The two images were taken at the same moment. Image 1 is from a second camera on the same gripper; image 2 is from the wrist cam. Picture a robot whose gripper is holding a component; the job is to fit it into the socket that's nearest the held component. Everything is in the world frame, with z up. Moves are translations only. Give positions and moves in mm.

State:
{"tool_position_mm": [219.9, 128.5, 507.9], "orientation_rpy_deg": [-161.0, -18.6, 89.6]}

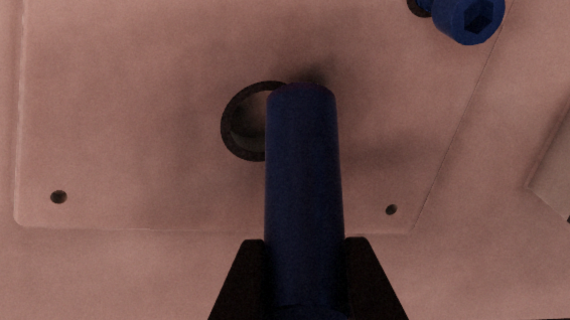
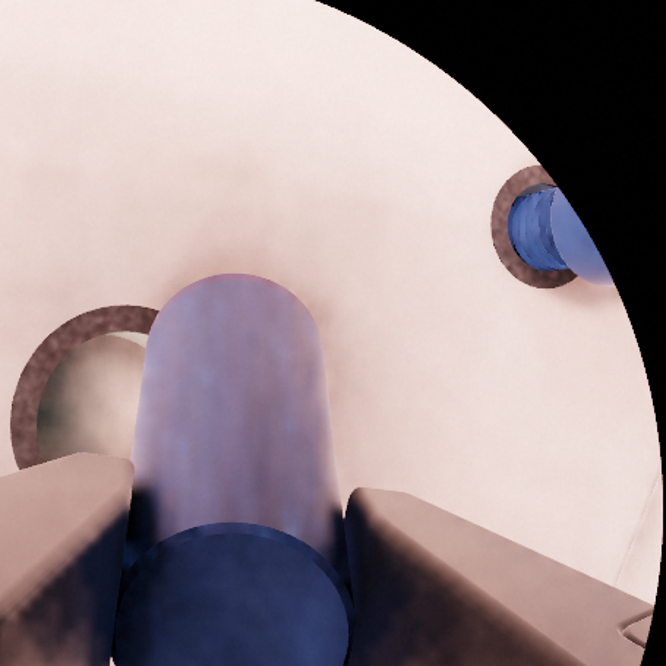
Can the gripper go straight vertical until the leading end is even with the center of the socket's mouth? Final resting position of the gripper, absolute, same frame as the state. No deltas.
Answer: [219.9, 128.5, 501.3]
